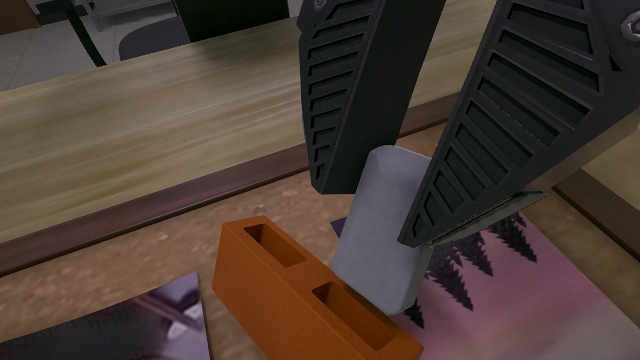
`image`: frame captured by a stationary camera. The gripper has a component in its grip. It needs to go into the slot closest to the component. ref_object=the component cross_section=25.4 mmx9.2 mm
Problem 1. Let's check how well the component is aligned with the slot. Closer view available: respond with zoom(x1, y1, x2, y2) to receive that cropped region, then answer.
zoom(190, 60, 490, 360)
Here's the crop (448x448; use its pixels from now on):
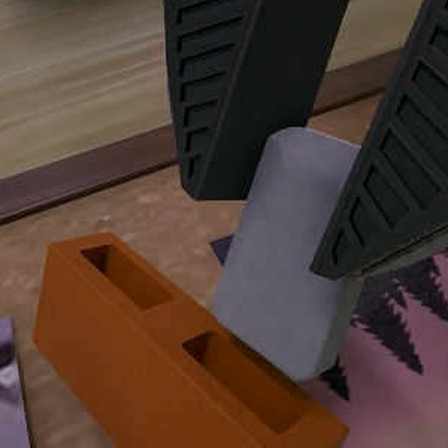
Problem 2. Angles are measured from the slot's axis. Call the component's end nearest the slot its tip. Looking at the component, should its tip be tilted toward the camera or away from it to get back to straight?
away
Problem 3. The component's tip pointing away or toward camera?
toward
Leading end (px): (265, 344)
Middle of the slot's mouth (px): (241, 376)
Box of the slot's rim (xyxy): [178, 328, 310, 436]
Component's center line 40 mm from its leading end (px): (331, 153)
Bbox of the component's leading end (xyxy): [208, 308, 327, 389]
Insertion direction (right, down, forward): [-0.25, 0.91, 0.34]
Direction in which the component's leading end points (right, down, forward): [-0.26, 0.93, 0.25]
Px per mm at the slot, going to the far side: 3.2
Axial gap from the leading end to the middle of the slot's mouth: 9 mm
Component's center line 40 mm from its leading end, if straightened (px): (335, 158)
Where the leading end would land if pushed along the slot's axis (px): (251, 380)
